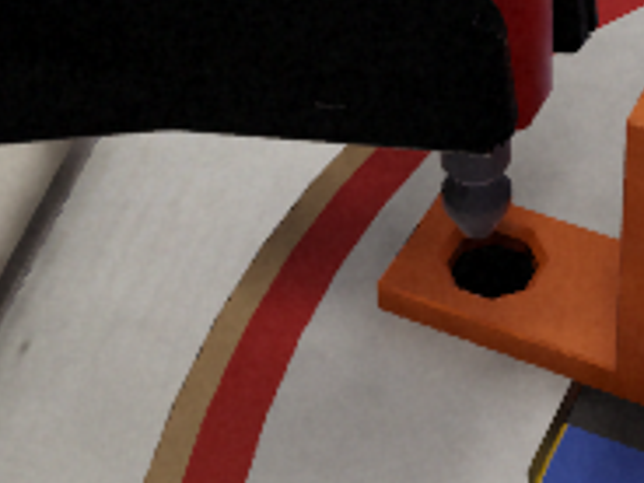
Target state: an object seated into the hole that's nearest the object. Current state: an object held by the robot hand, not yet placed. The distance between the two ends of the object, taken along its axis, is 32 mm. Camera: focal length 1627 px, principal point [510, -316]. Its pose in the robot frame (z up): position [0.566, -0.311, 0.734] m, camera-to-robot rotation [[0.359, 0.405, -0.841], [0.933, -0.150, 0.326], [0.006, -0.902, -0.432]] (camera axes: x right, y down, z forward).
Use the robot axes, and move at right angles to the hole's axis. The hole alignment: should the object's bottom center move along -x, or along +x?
-x

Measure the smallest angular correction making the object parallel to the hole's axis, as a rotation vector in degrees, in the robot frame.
[-2, 0, 0]

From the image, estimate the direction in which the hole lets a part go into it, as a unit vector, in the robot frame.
[0.00, 0.00, -1.00]

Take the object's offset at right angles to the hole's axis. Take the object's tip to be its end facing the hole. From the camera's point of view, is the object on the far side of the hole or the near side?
The near side

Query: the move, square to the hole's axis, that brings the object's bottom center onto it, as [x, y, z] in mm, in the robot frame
[-1.2, 1.8, 0.0]

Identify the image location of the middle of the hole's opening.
[493, 257]

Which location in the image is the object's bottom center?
[478, 230]

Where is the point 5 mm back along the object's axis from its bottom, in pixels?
[476, 186]

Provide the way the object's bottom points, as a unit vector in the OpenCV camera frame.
[0.02, 0.90, 0.44]

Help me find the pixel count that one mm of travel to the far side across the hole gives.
8.5

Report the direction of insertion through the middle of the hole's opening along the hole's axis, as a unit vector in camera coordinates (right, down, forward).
[-0.01, 0.90, 0.43]

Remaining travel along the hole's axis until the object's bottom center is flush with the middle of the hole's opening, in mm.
4.8 mm

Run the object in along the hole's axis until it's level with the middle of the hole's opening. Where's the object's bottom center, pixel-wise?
[478, 272]

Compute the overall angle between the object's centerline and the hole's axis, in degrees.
2
